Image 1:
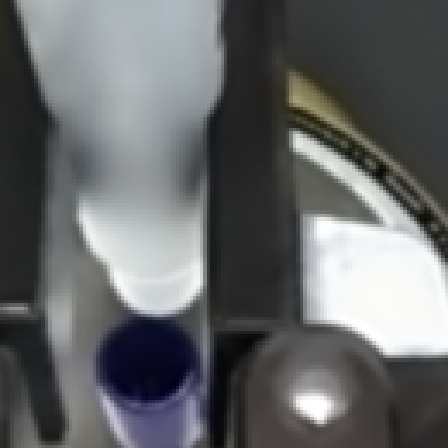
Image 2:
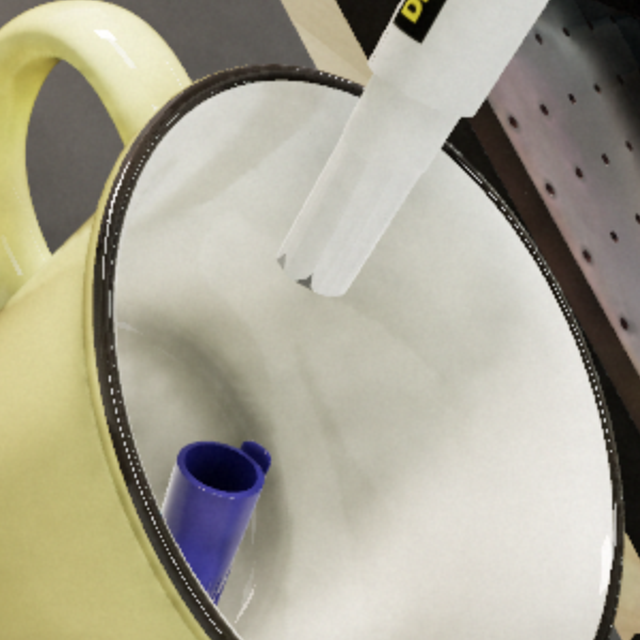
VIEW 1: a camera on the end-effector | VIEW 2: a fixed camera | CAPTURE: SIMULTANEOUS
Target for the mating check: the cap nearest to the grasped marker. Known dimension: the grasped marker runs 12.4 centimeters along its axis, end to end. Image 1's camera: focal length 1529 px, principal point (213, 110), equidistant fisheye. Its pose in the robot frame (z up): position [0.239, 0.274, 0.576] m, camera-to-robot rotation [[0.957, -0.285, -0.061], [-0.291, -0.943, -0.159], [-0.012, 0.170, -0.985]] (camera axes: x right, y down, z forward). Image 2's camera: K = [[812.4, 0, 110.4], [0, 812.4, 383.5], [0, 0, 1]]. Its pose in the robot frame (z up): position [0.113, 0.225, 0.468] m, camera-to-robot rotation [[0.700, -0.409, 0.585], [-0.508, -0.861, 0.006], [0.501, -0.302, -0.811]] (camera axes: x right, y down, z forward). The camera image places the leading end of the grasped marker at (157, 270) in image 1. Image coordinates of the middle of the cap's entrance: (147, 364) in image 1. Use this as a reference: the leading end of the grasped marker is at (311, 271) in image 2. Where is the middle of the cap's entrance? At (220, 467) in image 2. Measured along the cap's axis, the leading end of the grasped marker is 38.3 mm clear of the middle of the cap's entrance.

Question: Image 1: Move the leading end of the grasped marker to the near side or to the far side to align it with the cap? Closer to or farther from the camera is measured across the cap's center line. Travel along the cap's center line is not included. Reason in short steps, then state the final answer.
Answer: Image 1: leading end at (157, 270), cap at (147, 364)
Image 2: leading end at (311, 271), cap at (220, 467)
Let g be the gap along the axis, d the offset away from image 1's camera, and s the offset to the right in image 1
s ≈ 3.6 mm
In image 1 it looks 11.6 mm out along the axis: 0.35 g + 0.94 d - 0.02 s = 11.6
In image 2 it looks 32.7 mm out along the axis: 0.82 g + 0.28 d + 0.5 s = 32.7
Solving: g = 38.3 mm, d = -1.8 mm
So: far side

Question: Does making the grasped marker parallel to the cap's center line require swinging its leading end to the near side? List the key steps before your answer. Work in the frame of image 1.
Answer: If it were straight, the grasped marker would be seen about 24° from end-on
It's seen about 13° from end-on
Its tail end leans 24 - 13 = 11° to the near side, so its leading end points to the far side
So: yes

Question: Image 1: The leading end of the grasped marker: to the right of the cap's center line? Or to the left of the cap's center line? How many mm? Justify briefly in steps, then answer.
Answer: Leading end at (157, 270), cap at (147, 364)
Gap along the axis ≈ 38.3 mm
Pushed straight in, it lands at (173, 372)
Its miss has a component of 24.1 px right
Scale that way ≈ 6.63 px/mm
Offset = 24.1 / 6.63 = 3.6 mm
So: 3.6 mm right
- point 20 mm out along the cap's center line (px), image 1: (137, 314)
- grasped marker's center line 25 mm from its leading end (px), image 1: (151, 221)
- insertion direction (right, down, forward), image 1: [0.03, 0.50, 0.87]
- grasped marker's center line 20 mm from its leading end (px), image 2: (380, 155)
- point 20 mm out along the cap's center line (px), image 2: (253, 371)
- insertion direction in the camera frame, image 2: [-0.19, 0.83, 0.52]
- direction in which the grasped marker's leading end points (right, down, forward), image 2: [-0.32, 0.71, 0.62]
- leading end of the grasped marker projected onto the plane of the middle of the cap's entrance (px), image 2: (242, 467)

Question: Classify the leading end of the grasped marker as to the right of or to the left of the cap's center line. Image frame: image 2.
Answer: right

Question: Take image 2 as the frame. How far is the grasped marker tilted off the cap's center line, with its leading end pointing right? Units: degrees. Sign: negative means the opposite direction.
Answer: -10

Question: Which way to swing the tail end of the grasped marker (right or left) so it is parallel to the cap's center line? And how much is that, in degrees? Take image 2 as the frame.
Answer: 10° left
